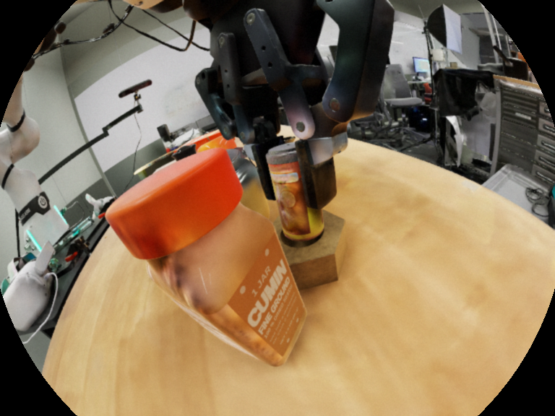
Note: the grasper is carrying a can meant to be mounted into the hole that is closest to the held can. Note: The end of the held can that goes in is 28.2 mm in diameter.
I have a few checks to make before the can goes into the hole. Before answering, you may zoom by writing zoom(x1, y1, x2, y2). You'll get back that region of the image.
zoom(180, 140, 350, 310)
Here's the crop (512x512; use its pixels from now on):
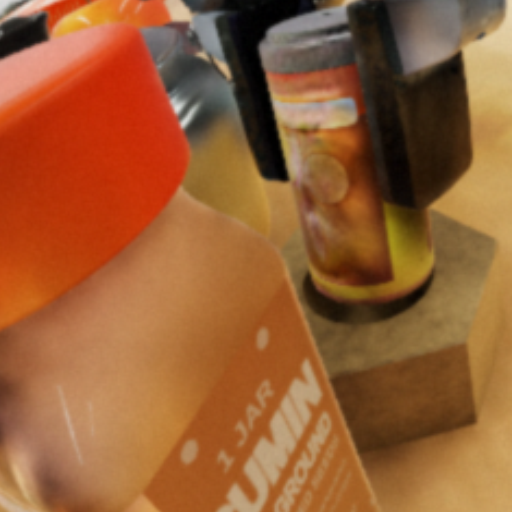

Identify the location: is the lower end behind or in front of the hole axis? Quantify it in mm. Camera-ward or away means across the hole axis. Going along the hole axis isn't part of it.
0.4 mm in front

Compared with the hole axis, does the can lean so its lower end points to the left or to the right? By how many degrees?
3° left

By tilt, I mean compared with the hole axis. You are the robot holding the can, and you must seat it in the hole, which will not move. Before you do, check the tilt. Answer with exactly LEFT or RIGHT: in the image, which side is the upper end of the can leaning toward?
RIGHT

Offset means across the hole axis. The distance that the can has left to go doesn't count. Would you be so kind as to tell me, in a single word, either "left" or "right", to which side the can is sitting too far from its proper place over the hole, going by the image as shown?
right

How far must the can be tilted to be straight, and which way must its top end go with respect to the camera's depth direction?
6 degrees, top end toward the camera

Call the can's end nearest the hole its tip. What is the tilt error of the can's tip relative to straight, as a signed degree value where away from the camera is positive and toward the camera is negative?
-6°
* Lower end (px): [374, 270]
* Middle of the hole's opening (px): [367, 275]
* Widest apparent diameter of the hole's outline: 135 px
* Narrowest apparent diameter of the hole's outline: 87 px
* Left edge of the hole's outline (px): [301, 293]
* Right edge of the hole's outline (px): [433, 256]
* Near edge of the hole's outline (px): [379, 321]
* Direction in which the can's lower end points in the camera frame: [0.23, 0.87, 0.43]
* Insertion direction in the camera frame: [0.28, 0.81, 0.51]
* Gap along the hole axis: 1.2 mm
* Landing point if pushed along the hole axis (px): [375, 274]
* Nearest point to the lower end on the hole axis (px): [366, 271]
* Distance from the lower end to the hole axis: 1.7 mm
